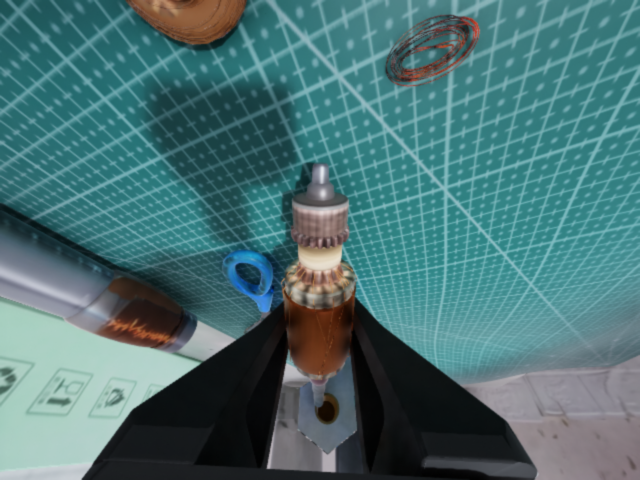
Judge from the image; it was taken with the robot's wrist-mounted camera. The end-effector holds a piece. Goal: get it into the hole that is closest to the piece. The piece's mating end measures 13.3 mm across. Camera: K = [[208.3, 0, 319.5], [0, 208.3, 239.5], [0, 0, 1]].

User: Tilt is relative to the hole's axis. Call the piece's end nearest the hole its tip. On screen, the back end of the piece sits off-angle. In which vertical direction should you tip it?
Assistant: Down
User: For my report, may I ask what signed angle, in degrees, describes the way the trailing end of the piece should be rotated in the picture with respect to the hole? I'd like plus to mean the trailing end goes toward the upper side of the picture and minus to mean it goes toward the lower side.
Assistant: -19.9°
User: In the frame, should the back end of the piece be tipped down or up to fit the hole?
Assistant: down
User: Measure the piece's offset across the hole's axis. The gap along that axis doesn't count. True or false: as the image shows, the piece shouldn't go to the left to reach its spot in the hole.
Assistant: True
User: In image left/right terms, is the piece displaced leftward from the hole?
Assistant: Yes
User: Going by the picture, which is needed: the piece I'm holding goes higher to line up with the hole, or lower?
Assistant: lower
